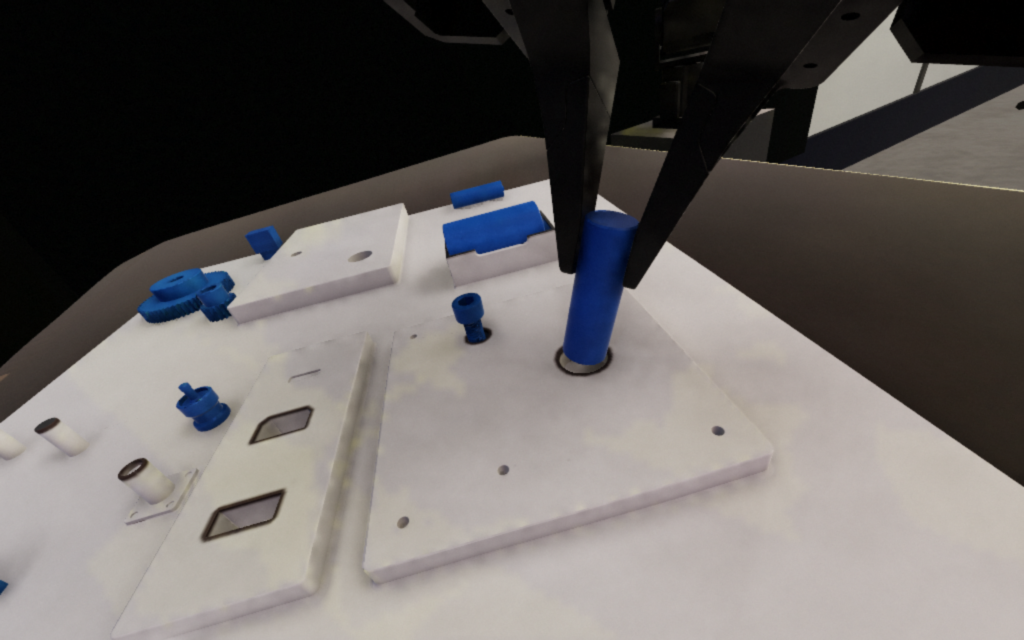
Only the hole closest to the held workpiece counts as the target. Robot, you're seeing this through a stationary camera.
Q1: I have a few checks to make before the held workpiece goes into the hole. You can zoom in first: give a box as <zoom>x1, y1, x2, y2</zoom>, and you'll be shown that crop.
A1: <zoom>430, 170, 660, 400</zoom>
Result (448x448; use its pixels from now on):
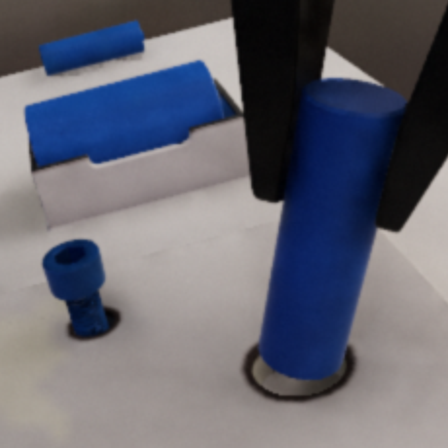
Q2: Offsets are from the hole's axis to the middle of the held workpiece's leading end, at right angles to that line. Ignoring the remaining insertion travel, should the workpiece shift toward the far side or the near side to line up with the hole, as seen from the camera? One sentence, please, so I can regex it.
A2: It should shift toward the far side.
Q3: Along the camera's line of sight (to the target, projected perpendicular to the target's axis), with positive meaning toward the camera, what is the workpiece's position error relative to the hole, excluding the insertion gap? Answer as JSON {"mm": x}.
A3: {"mm": 4.6}
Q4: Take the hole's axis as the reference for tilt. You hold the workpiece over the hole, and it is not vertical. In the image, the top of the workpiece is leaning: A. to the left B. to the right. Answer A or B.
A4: B
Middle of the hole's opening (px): (298, 363)
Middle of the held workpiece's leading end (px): (299, 354)
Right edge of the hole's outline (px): (346, 358)
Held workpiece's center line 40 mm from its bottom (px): (342, 151)
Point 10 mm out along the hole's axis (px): (293, 322)
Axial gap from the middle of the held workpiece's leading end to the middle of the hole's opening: 6.1 mm
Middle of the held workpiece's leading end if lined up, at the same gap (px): (295, 338)
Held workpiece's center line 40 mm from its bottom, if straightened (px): (275, 156)
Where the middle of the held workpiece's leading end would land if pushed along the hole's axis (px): (302, 378)
